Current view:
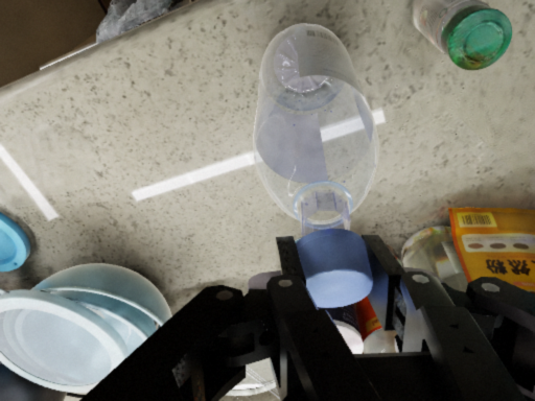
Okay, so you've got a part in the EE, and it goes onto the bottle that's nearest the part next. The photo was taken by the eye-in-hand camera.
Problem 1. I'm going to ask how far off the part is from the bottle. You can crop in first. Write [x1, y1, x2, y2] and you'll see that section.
[250, 100, 440, 290]
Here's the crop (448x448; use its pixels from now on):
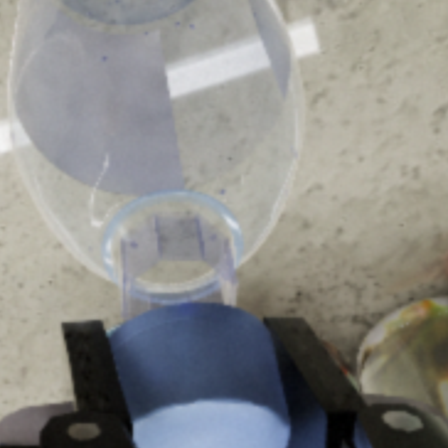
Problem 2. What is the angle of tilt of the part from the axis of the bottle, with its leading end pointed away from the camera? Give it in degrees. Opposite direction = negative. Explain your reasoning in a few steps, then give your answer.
If it were straight, the part would be seen about 43° from end-on
It's seen about 56° from end-on
Its back end leans 56 - 43 = 13° farther from the camera, so its leading end points closer to the camera
Answer: -13
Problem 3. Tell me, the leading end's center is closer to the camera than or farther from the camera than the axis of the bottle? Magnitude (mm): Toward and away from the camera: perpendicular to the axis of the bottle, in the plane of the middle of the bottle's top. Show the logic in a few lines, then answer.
Leading end at (185, 354), bottle at (178, 300)
Gap along the axis ≈ 26.8 mm
Pushed straight on, it lands at (173, 261)
Its miss has a component of 39.5 px closer to the camera
Scale that way ≈ 3.89 px/mm
Offset = 39.5 / 3.89 = 10.2 mm
Answer: closer, 10.2 mm
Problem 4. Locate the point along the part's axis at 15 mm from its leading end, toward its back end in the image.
(197, 429)
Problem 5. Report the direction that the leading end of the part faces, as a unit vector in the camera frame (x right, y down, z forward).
[-0.03, -0.74, 0.67]
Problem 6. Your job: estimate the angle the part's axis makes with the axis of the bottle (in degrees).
13°
